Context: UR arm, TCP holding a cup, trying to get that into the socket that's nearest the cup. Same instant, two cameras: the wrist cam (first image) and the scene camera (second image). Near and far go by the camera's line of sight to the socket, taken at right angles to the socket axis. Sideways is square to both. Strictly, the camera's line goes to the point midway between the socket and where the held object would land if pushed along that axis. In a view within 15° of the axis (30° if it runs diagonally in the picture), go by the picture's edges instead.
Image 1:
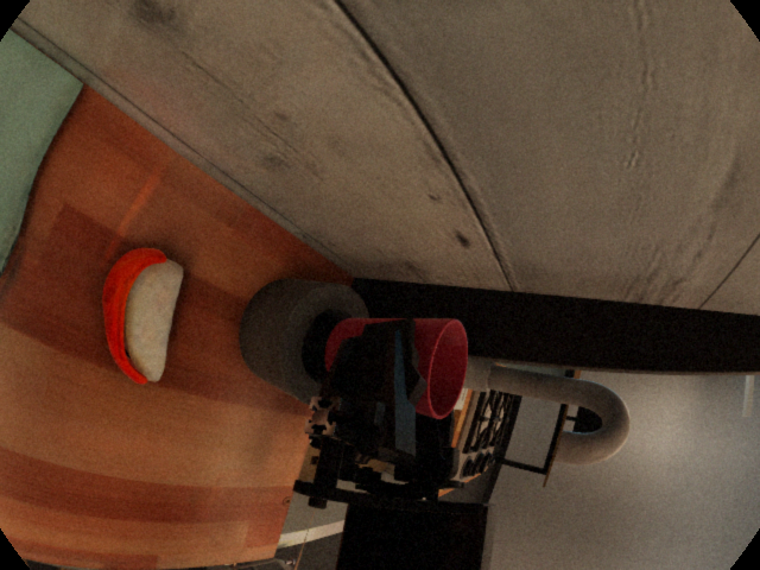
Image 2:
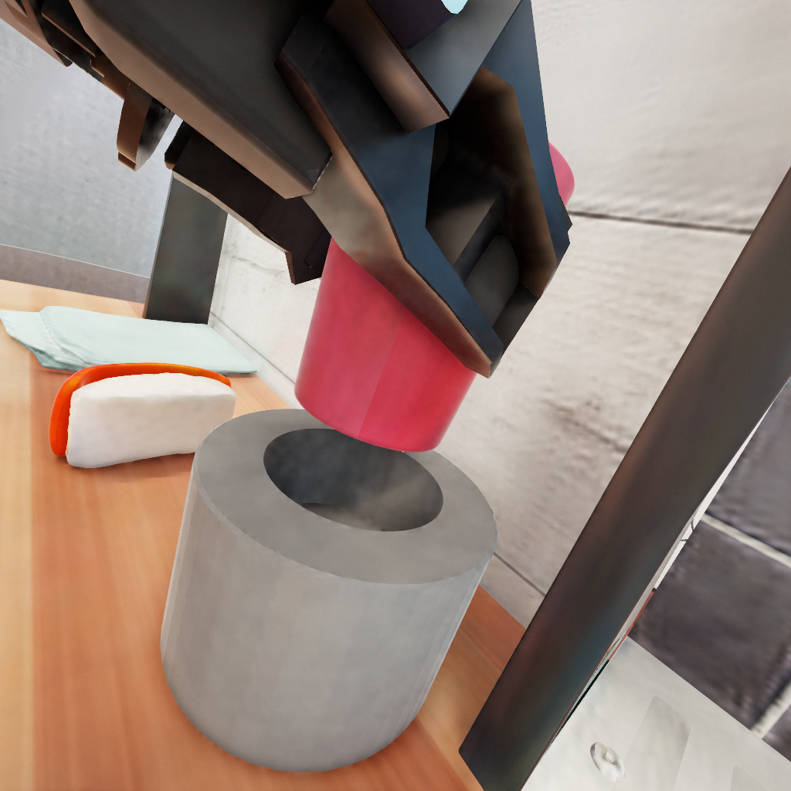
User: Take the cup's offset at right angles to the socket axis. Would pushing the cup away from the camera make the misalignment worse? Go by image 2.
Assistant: Yes
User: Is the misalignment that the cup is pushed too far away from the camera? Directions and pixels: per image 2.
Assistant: Yes
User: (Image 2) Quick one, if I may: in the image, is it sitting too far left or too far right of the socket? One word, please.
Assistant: left
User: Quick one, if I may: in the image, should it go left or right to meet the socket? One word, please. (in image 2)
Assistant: right
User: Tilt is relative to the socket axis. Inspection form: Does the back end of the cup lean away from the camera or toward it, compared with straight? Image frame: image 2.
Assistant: The back end leans 2° away from the camera.
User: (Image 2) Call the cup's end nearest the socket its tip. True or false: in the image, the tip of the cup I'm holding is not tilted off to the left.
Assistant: False
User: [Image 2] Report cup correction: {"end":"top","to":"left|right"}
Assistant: {"end":"top","to":"left"}
